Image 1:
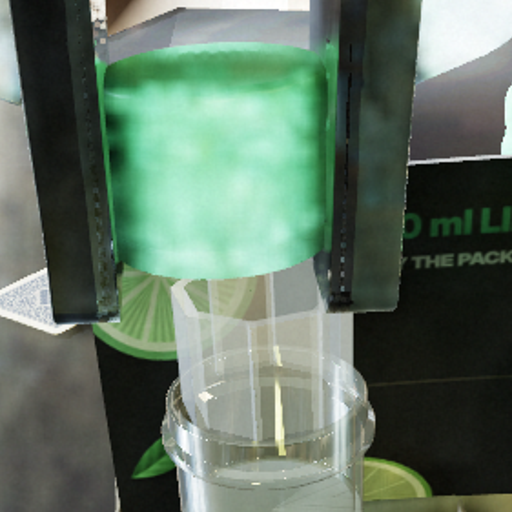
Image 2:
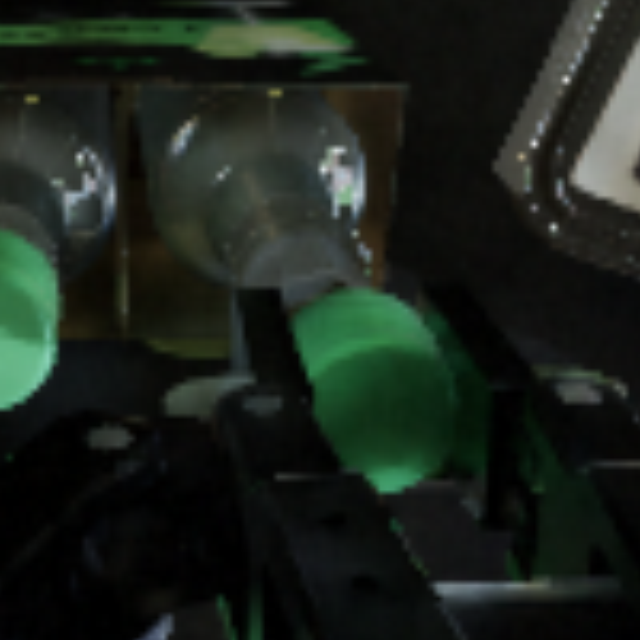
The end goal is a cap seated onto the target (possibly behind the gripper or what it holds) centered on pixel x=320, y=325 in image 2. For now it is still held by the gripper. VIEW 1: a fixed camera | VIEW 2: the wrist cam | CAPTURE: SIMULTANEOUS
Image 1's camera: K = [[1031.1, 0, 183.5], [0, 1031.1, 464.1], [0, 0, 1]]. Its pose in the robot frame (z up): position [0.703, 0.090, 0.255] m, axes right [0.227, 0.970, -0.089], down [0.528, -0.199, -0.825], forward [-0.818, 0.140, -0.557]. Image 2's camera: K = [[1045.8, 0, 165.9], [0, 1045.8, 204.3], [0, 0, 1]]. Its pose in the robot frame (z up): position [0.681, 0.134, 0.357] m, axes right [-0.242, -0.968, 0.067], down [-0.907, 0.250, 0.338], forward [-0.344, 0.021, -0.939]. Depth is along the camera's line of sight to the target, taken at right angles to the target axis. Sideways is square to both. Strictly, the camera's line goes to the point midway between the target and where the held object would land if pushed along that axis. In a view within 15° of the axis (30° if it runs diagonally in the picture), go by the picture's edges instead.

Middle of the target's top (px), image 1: [260, 285]
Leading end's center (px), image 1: [219, 237]
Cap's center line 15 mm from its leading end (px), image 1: [213, 100]
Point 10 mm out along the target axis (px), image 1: [255, 199]
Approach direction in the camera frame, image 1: [0.09, 0.83, 0.56]
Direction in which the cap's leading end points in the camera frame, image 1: [0.06, 0.84, 0.54]
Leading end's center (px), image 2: [351, 360]
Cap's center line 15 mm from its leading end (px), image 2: [372, 411]
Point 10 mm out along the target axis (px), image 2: [333, 354]
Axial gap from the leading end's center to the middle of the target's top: 4.5 mm
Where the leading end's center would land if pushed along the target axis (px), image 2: [344, 346]
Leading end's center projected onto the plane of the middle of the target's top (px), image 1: [222, 274]

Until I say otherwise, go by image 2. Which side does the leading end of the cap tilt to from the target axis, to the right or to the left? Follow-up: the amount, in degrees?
Right, 2.0°

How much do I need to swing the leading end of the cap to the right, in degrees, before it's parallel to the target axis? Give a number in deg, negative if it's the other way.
-2.0

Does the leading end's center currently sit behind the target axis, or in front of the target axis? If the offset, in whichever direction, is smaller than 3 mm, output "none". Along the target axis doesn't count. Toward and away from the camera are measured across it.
Behind

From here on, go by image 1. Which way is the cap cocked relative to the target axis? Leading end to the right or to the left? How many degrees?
Left, 1.6°
